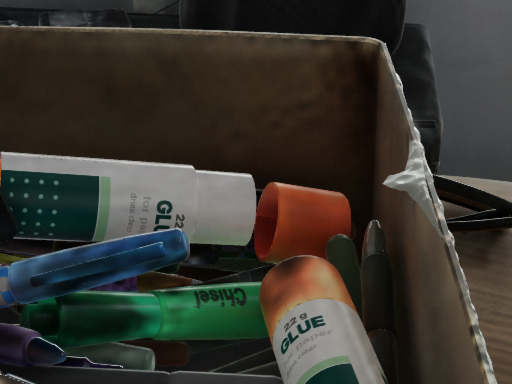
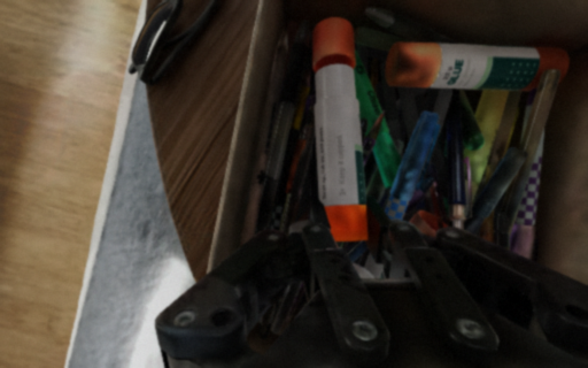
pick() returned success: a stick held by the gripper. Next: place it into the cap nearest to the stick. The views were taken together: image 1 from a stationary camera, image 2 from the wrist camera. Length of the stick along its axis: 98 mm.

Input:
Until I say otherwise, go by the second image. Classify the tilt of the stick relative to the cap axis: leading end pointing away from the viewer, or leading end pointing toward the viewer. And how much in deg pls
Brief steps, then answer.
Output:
If it were straight, the stick would be seen about 57° from end-on
It's seen about 61° from end-on
Its tail end leans 61 - 57 = 4° away from the viewer, so its leading end points toward the viewer
Answer: Toward, 4°

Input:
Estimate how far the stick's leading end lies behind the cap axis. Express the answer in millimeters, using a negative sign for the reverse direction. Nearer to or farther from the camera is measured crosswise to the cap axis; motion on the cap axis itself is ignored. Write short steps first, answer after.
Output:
The second image: leading end at [334, 74], cap at [334, 66]
The first image: leading end at [246, 209], cap at [266, 221]
Let g be the gap along the axis, d the offset away from the second image's camera, and s the offset to the right in the second image
s ≈ 0.0 mm
In the second image it looks 4.5 mm out along the axis: 0.83 g + 0.56 d = 4.5
In the first image it looks -3.0 mm across the axis (down is positive): 0.96 d + 0.27 s = -3.0
Solving: g = 7.5 mm, d = -3.1 mm
Answer: -3.1
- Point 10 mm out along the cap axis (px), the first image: [236, 217]
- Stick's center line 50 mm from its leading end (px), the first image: [92, 200]
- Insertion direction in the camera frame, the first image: [0.95, 0.14, 0.28]
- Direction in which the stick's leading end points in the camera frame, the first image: [0.96, 0.06, 0.28]
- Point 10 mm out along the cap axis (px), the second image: [334, 81]
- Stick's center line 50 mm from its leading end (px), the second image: [339, 155]
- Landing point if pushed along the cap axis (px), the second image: [333, 63]
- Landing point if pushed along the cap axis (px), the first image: [268, 212]

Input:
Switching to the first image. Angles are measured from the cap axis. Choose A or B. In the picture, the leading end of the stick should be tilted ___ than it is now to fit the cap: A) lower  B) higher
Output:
A
